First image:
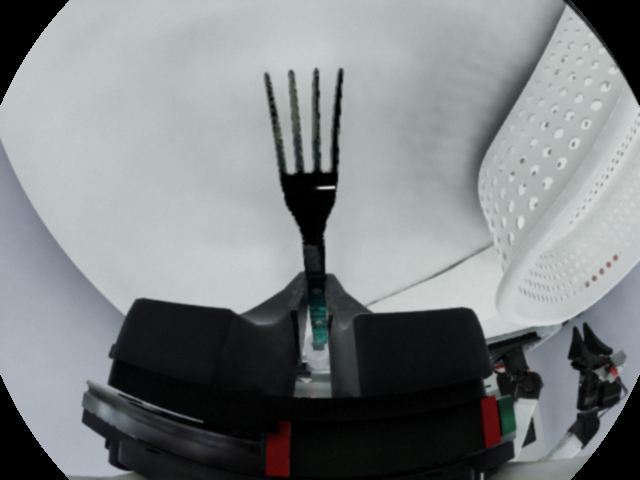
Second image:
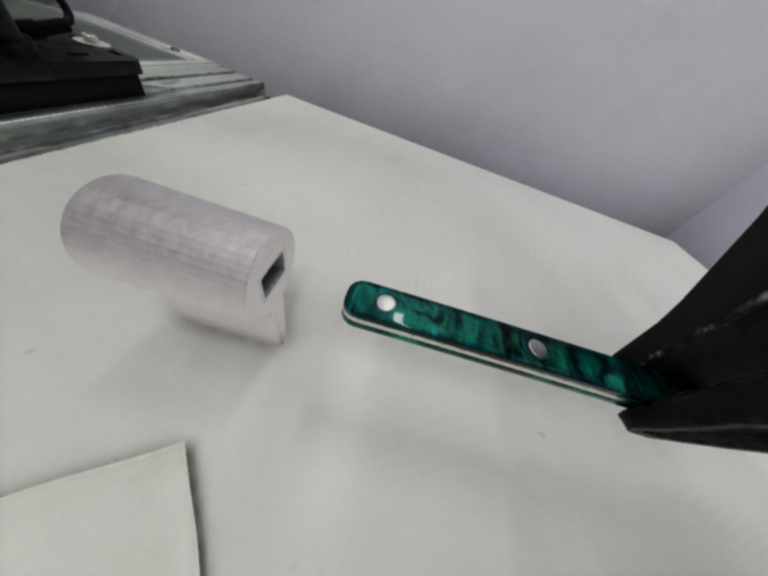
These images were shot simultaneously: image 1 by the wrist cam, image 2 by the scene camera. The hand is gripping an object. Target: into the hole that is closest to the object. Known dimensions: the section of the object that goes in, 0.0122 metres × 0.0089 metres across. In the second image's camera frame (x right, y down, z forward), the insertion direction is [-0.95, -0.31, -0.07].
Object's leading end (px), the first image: (320, 341)
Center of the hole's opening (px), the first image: (317, 346)
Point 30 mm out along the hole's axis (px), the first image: (316, 335)
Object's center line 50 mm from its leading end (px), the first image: (318, 321)
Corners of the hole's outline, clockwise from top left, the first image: (311, 342), (323, 341), (324, 349), (311, 350)
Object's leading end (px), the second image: (344, 299)
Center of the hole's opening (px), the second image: (274, 274)
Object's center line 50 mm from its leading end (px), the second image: (502, 347)
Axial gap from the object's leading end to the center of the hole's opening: 23 mm
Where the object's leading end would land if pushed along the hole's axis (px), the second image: (267, 274)
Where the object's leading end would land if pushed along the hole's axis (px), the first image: (321, 349)
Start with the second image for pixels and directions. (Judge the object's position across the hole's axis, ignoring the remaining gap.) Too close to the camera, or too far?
Too close.
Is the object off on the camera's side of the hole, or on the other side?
the camera's side
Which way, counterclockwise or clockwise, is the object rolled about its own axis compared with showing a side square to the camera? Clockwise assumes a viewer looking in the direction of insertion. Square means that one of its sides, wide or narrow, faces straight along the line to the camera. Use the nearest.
Clockwise
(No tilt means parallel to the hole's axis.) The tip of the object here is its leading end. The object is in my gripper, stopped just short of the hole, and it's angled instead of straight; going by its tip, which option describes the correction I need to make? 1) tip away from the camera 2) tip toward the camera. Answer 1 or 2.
2
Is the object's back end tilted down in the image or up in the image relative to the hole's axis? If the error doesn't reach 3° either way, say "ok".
ok
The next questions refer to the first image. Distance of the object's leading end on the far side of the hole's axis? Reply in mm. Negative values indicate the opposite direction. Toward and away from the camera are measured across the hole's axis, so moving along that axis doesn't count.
-4
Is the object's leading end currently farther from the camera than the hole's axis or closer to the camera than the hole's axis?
Closer
